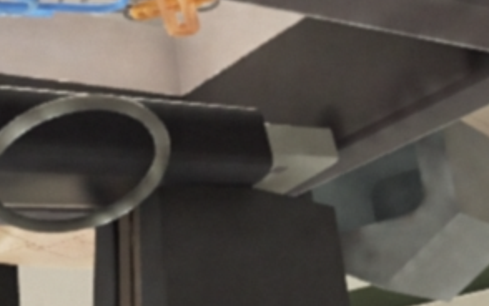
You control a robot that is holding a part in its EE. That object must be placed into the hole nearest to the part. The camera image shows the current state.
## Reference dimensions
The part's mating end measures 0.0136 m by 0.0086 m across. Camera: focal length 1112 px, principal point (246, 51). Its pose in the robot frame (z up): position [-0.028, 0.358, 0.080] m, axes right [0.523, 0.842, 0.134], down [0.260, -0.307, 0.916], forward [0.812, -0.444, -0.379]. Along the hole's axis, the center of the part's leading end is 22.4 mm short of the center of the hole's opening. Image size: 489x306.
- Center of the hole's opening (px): (364, 183)
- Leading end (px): (303, 162)
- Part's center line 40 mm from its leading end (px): (13, 148)
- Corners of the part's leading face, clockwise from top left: (269, 164), (330, 126), (339, 160), (277, 197)
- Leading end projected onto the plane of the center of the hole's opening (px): (380, 191)

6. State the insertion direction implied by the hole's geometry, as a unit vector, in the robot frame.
[1.00, 0.00, 0.00]

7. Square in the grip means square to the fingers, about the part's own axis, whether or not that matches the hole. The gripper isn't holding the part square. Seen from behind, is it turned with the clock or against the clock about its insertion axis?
It's turned against the clock.

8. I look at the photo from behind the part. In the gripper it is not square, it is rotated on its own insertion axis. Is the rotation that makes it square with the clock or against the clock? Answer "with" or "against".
with

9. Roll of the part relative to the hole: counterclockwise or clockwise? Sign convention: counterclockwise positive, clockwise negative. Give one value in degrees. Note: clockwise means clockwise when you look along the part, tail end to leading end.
5.8

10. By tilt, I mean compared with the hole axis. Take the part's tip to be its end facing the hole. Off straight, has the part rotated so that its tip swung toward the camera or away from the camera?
Toward the camera

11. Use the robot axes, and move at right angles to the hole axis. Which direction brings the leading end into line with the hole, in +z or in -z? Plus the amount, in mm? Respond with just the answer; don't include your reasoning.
-z, 1.7 mm

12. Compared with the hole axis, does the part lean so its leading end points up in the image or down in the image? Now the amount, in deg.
Up, 12.8°

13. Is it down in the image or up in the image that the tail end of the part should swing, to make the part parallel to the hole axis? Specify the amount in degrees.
Up, 12.8°

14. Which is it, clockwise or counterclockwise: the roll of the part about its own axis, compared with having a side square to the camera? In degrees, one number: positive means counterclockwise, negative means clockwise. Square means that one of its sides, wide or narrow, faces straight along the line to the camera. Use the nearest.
24.6

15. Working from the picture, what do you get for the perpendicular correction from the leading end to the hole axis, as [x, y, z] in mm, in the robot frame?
[0.0, -2.1, -1.7]

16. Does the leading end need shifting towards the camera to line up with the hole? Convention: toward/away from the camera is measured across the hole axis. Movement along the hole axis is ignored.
No

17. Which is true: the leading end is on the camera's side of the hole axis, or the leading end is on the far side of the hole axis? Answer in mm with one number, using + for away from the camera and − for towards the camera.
-2.7
